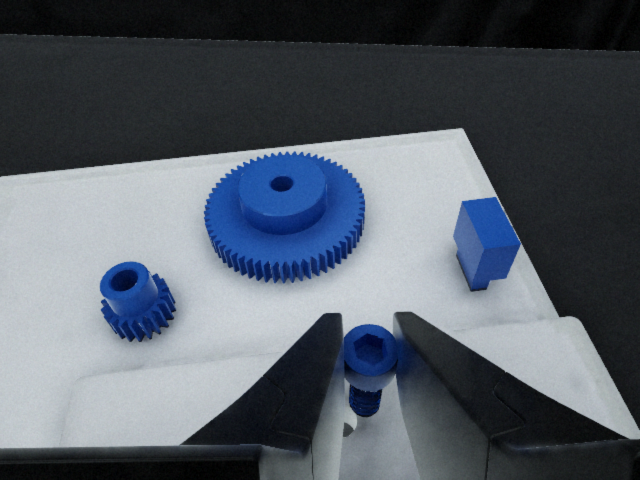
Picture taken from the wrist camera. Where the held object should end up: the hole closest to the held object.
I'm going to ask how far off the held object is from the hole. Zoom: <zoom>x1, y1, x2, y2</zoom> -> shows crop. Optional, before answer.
<zoom>290, 320, 420, 450</zoom>
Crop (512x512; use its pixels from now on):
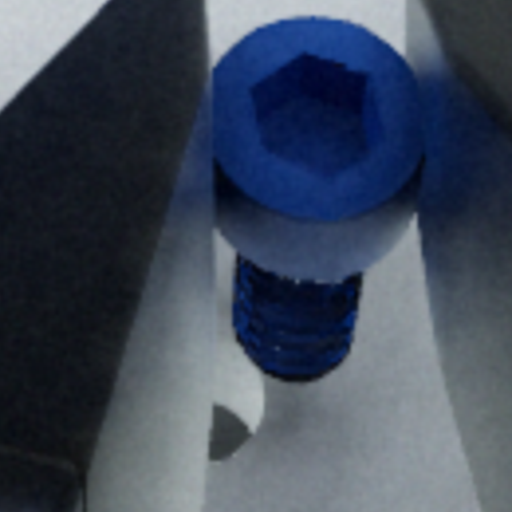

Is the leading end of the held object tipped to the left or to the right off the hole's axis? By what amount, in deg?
left, 0.8°

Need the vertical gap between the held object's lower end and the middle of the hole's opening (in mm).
8.0 mm

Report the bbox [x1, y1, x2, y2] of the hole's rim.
[130, 328, 262, 463]

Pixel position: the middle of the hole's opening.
(196, 394)

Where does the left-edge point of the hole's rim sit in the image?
(129, 390)

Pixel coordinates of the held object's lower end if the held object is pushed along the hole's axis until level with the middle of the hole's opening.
(289, 368)

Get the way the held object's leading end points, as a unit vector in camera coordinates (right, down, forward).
[0.03, 0.66, 0.75]

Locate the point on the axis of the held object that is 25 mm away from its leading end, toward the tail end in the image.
(313, 137)

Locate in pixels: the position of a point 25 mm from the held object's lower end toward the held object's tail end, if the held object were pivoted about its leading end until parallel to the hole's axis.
(307, 142)

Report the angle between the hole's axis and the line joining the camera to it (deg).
19.9°

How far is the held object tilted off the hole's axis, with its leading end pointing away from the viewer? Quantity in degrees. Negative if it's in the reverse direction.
-0.8

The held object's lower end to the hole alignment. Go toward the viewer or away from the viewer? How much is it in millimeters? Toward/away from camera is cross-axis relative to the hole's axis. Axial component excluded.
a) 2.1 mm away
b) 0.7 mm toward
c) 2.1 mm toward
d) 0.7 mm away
c

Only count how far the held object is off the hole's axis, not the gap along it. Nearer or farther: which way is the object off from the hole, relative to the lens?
Farther

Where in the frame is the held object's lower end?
(293, 322)

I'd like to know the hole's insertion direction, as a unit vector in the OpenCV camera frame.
[0.04, 0.65, 0.76]

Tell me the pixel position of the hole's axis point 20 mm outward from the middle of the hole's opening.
(193, 271)
